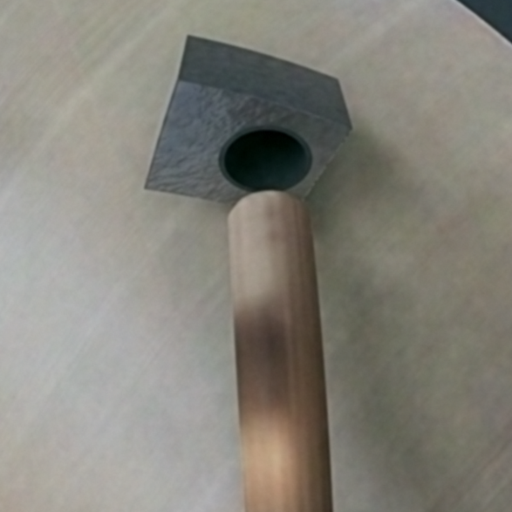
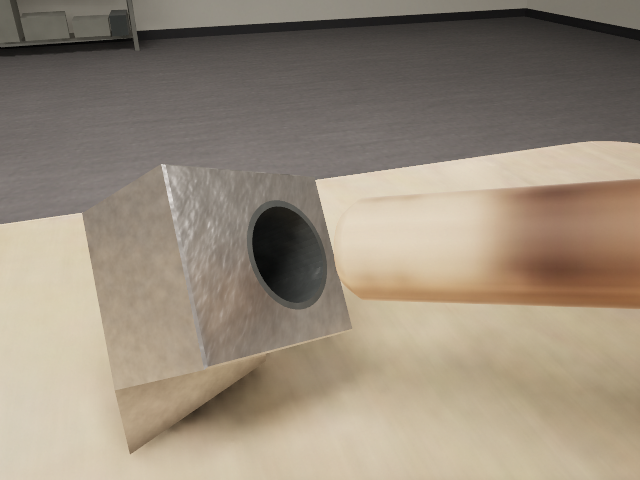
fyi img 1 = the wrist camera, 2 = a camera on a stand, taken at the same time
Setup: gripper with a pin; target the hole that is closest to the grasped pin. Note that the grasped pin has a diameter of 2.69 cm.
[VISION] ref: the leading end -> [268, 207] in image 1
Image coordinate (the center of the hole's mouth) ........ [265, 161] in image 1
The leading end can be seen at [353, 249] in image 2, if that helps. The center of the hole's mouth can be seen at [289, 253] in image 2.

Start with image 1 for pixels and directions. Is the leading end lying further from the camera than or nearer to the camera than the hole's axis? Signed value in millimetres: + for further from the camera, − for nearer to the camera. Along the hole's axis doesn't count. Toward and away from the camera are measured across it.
5.0
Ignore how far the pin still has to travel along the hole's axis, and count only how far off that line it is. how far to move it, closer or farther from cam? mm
closer, 5.0 mm
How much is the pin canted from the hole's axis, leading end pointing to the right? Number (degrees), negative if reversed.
-1
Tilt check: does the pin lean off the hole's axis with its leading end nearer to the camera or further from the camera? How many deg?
17° nearer
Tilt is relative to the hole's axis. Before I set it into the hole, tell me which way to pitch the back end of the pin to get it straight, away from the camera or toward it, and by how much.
Toward the camera by 17°
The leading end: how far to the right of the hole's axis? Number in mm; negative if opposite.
0.3
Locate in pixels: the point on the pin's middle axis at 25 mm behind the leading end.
[273, 273]
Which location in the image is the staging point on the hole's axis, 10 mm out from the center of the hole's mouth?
[266, 177]
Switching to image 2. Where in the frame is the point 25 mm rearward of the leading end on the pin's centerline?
[444, 247]
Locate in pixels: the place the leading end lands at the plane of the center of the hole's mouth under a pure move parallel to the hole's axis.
[298, 268]
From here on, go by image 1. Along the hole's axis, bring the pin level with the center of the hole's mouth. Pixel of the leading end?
[266, 171]
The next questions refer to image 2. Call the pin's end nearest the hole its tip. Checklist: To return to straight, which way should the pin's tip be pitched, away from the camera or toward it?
The tip should be pitched 6° away from the camera.
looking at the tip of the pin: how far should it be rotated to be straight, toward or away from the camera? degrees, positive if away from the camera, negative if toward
+6°
